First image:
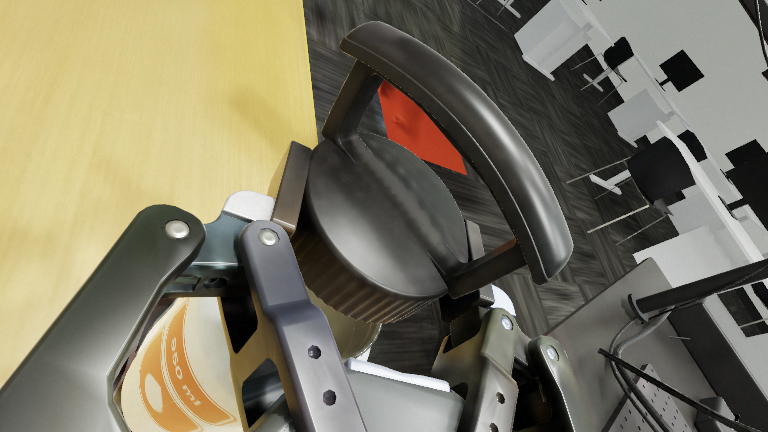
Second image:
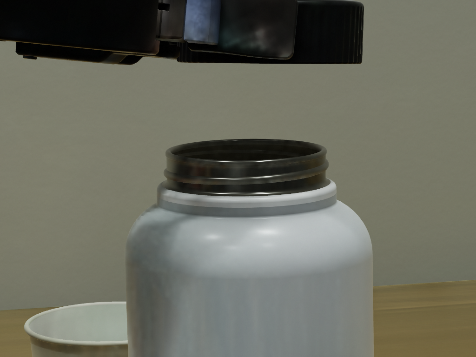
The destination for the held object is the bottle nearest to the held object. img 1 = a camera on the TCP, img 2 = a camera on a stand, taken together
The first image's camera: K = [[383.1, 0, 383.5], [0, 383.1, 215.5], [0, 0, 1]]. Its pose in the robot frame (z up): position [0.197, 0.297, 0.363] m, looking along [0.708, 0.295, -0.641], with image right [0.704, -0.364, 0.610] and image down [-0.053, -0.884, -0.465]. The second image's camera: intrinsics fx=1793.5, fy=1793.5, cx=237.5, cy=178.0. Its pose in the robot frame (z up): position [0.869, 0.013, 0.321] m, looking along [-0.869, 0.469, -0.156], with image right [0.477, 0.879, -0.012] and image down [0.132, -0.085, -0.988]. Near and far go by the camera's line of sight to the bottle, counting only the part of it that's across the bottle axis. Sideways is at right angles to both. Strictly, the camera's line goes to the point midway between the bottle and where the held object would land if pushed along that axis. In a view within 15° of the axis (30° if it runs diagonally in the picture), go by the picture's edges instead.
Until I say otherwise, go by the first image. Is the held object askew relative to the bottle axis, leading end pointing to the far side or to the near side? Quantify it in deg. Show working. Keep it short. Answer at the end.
Leading end at (363,237)
50 mm back along its center line: (447,158)
If it were straight, that would be at (458,166)
The difference has a component of 3.2 px to the near side
At about 1.56 px/mm, that's 3.2 / 1.56 = 2.1 mm
Its tail end leans asin(2.1 / 50) = 2° that way, so its leading end points to the far side
Answer: 2 degrees to the far side
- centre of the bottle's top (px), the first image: (332,290)
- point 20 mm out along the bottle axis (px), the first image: (358,273)
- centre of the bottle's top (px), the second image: (246,149)
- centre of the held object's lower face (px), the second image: (269,63)
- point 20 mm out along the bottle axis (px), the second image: (245,94)
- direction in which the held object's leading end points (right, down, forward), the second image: [-0.01, 1.00, 0.07]
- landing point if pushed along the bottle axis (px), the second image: (270,146)
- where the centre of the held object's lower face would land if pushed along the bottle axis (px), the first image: (322,267)
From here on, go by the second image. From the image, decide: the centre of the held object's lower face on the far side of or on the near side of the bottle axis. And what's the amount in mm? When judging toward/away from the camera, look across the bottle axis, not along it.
5.8 mm to the far side
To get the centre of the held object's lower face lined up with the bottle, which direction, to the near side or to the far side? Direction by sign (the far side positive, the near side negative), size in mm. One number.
-5.8
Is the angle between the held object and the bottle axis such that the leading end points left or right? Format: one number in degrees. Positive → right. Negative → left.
-1
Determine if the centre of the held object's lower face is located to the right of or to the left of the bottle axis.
right
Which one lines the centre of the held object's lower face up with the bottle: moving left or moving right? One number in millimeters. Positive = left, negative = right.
8.9
